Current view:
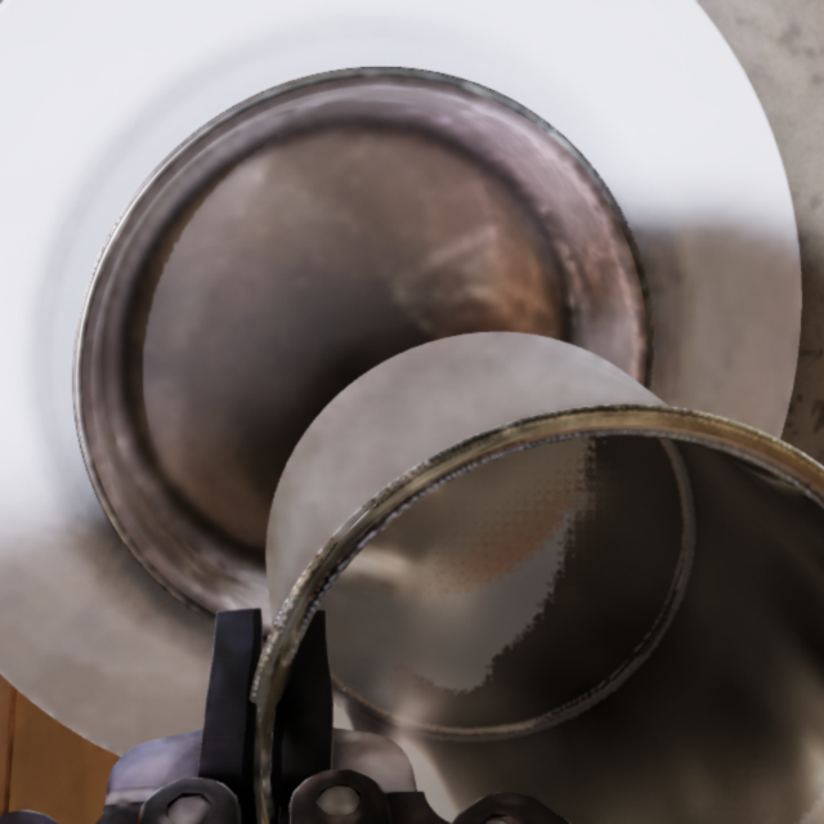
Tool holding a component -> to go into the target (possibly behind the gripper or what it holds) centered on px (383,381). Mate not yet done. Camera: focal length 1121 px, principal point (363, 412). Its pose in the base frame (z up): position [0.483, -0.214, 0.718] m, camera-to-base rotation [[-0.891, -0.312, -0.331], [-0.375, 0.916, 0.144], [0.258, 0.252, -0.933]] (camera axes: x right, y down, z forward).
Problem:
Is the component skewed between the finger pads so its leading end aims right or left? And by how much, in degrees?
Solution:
2° left
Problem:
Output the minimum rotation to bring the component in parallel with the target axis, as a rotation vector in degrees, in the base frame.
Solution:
[3, -8, 0]
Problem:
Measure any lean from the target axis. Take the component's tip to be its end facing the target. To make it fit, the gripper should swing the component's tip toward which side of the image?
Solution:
Left
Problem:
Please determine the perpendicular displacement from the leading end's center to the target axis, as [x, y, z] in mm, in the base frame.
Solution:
[25.7, -22.1, 0.0]
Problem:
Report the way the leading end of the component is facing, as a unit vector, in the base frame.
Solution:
[-0.15, -0.06, -0.99]
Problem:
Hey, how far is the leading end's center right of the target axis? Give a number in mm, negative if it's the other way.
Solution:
15.1
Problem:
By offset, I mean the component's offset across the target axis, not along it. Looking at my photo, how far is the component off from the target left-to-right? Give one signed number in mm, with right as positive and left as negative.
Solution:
+15.1 mm
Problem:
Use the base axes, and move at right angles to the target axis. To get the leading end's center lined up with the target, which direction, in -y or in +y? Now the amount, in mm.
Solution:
22.1 mm -y
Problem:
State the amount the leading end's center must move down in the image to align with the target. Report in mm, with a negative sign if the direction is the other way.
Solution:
-30.4
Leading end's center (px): (484, 544)
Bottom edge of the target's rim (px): (382, 646)
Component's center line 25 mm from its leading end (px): (511, 593)
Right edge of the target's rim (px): (646, 365)
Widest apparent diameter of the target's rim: 582 px
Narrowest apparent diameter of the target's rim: 541 px
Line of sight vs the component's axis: 25°
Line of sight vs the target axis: 21°
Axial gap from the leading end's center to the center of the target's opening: 25.2 mm
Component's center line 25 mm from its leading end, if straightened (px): (531, 592)
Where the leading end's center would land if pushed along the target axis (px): (445, 505)
